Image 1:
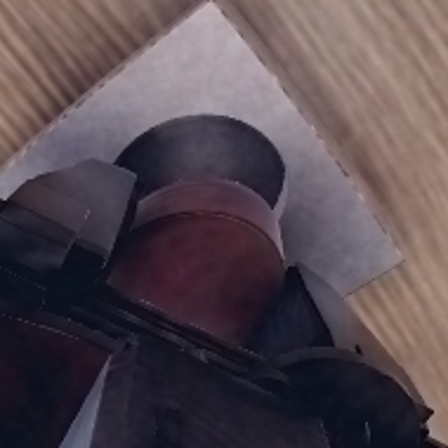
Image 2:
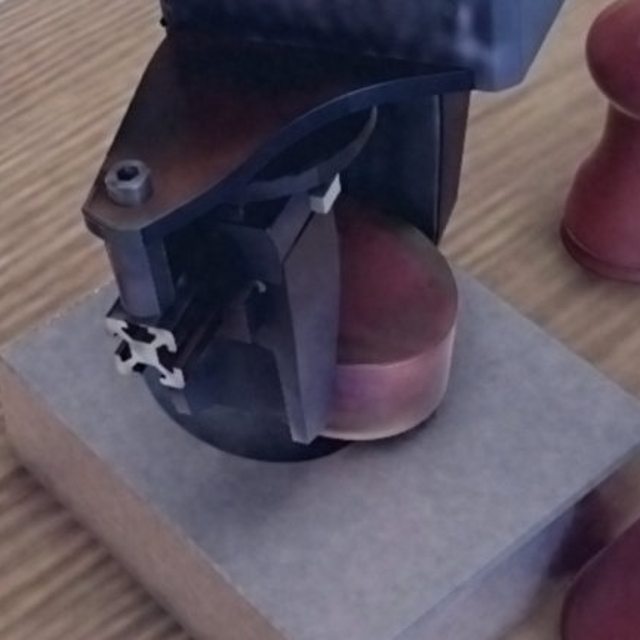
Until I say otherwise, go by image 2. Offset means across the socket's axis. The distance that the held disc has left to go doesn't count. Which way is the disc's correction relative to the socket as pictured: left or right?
Left

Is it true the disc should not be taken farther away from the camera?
Yes
